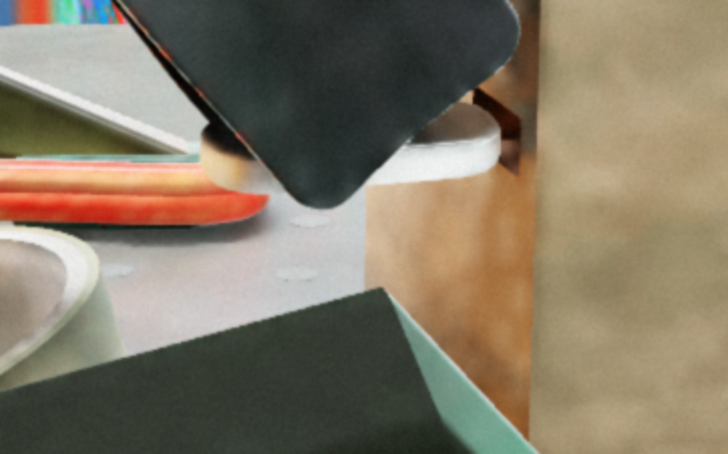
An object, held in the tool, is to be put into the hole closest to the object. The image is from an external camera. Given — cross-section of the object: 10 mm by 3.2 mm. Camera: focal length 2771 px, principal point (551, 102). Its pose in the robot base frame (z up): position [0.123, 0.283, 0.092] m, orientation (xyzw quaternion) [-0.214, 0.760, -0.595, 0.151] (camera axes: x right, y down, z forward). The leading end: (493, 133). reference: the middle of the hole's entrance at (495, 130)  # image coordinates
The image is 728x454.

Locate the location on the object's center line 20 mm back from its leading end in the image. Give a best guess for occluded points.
(252, 153)
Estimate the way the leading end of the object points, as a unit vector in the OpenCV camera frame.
[0.94, -0.08, 0.34]
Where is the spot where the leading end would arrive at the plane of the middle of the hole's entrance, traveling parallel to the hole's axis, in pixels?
(516, 132)
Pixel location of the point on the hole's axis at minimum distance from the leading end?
(473, 131)
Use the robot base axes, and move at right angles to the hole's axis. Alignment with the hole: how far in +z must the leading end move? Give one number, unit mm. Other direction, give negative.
-1.1
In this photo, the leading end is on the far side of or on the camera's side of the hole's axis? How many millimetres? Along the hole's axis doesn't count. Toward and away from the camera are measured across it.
Camera's side, 5.2 mm
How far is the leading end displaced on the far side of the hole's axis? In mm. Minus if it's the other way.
-5.2
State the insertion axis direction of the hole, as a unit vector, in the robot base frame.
[-0.63, -0.78, 0.00]
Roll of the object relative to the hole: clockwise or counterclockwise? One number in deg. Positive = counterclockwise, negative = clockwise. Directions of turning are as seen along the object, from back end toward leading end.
-7
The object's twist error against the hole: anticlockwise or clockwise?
The twist error is clockwise.
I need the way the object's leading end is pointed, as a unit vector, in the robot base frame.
[-0.63, -0.77, 0.01]
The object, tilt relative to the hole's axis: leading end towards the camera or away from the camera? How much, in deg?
0 deg
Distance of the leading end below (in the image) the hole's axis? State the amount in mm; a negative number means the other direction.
0.3
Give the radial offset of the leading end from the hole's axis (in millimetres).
5.2 mm
